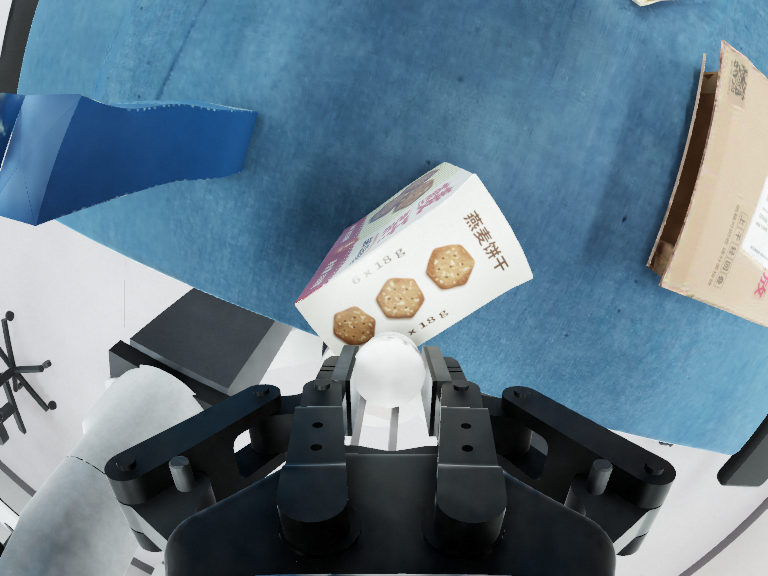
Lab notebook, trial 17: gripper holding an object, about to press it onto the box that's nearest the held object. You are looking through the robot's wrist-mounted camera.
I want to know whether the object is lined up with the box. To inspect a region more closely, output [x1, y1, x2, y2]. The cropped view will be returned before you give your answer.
[270, 250, 510, 490]
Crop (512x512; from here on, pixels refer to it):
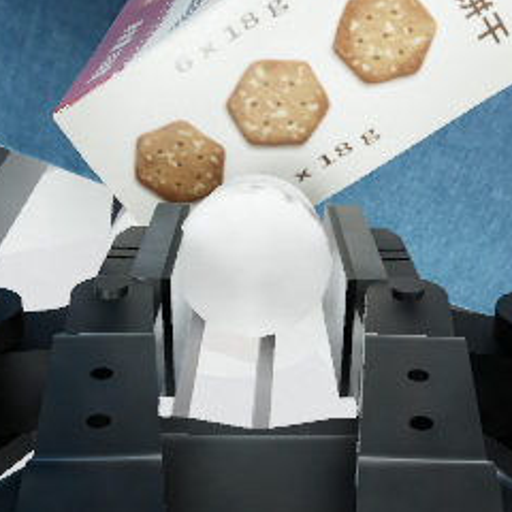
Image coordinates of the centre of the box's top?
[249, 124]
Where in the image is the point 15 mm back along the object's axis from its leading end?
[254, 255]
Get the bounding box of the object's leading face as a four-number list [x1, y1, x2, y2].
[194, 173, 320, 295]
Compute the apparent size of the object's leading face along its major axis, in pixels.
126
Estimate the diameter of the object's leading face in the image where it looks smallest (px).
121
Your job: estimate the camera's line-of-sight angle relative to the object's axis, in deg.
14
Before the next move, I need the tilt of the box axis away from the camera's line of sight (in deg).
26
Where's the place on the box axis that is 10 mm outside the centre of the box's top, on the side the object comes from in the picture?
[245, 147]
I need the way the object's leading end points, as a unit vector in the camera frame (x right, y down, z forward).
[0.06, -0.05, 1.00]
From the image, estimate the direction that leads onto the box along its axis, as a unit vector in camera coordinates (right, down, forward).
[0.07, -0.38, 0.92]
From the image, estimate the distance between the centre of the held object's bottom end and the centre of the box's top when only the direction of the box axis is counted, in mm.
8.5
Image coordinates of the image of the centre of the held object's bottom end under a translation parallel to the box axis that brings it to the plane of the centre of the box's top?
[259, 213]
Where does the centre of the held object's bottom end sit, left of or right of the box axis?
right
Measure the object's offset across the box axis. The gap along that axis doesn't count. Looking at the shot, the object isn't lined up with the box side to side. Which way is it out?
Right
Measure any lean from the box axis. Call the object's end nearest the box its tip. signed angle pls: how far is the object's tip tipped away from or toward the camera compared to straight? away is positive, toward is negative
+19°
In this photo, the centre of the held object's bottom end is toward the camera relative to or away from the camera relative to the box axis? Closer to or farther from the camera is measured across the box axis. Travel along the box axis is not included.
away
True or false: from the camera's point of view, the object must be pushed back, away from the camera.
False
